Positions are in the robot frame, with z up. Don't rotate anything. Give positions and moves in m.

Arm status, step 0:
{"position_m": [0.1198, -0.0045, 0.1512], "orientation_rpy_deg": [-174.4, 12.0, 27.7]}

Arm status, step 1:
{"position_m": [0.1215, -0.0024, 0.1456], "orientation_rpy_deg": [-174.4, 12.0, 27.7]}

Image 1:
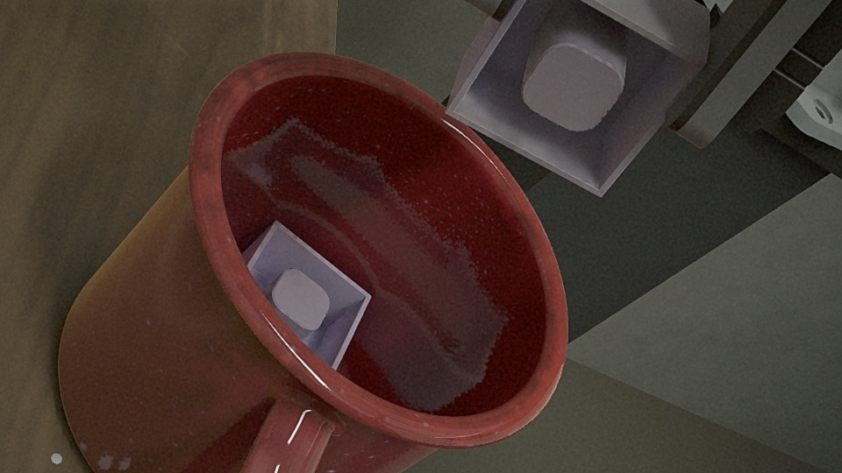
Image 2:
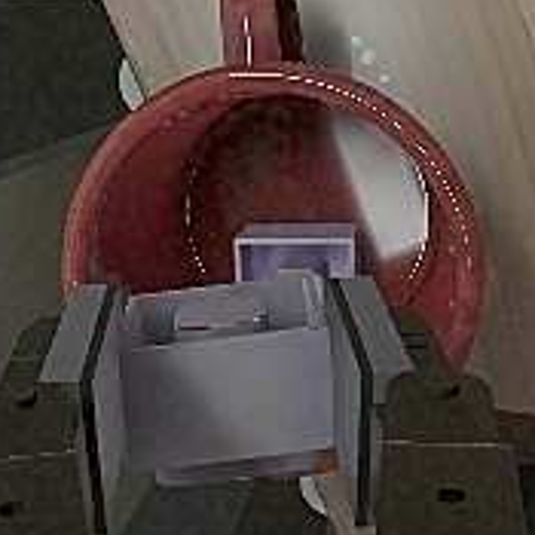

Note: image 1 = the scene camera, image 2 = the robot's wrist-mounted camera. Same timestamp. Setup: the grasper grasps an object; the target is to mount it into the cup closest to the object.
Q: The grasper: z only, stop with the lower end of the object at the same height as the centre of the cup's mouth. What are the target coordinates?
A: [0.1215, -0.0024, 0.1080]
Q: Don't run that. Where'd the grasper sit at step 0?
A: [0.1198, -0.0045, 0.1512]
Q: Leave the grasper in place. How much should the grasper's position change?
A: [0.0000, 0.0000, 0.0000]
